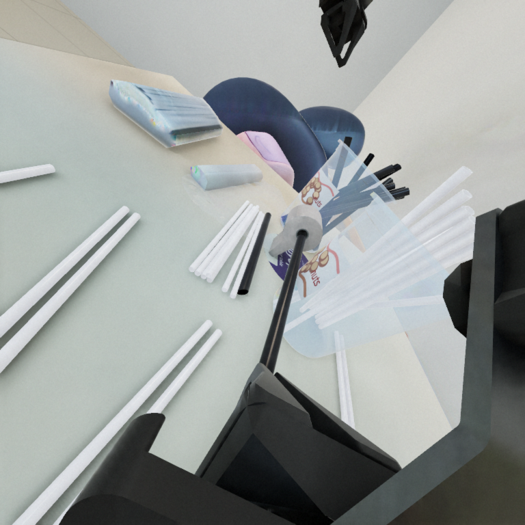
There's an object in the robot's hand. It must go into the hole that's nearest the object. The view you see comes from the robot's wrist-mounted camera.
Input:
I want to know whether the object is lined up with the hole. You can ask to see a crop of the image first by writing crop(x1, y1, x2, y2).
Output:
crop(260, 180, 360, 280)
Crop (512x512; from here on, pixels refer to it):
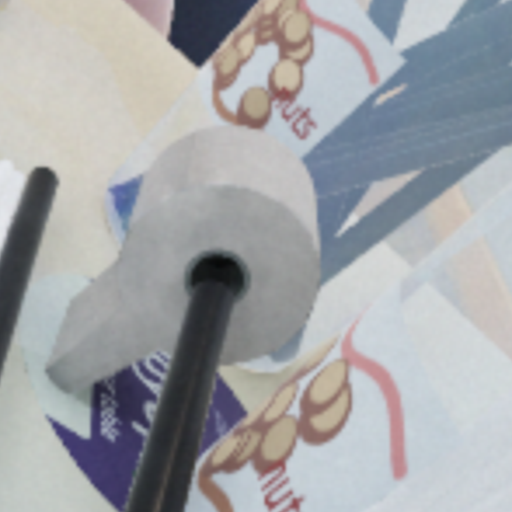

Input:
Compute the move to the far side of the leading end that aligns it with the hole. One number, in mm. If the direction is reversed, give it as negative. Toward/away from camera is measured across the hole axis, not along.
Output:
0.2

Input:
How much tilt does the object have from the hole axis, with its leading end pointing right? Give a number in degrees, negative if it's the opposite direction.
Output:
4

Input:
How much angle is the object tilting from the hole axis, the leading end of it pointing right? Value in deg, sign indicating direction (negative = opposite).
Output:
4

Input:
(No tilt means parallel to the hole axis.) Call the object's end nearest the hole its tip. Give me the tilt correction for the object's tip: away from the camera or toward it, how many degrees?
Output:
Away from the camera, 4°

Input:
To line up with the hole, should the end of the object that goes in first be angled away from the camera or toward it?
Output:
away

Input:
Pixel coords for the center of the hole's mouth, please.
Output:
(216, 279)

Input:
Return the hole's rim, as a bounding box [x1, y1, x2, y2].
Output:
[189, 255, 243, 303]

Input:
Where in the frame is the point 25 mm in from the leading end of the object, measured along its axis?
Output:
(197, 353)

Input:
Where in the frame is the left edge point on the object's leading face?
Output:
(189, 297)

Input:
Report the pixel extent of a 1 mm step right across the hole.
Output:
3.9

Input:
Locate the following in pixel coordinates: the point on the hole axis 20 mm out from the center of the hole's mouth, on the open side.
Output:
(212, 314)

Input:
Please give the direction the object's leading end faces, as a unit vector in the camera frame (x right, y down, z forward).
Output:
[0.28, -0.59, 0.76]

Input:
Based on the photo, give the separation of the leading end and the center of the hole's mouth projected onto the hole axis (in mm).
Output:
12.6

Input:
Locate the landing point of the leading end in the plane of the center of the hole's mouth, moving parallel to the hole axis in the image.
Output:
(214, 278)
